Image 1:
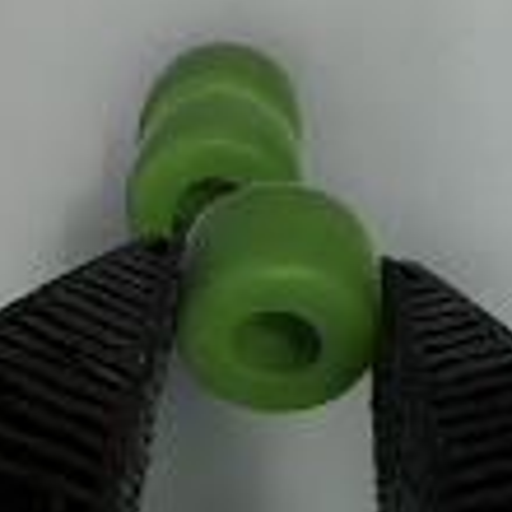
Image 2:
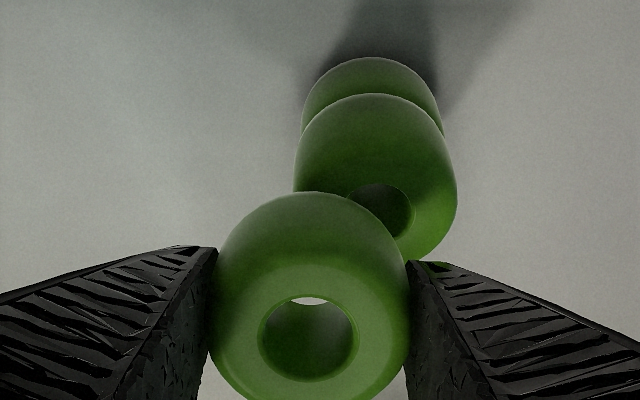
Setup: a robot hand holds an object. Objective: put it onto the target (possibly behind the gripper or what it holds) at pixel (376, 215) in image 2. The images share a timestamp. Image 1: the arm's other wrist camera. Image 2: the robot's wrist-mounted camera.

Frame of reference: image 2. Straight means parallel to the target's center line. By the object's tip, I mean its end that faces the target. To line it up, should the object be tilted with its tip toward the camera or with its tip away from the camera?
Tilt it 13° with its tip toward the camera.

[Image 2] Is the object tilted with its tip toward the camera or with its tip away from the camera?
It's tilted 13° with its tip away from the camera.

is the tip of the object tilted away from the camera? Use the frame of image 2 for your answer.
yes

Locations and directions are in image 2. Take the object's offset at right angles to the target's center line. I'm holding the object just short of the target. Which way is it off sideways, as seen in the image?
Left.

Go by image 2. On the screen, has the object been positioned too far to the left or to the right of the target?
It has been positioned too far to the left.

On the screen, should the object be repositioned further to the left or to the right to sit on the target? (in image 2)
It should be repositioned further to the right.
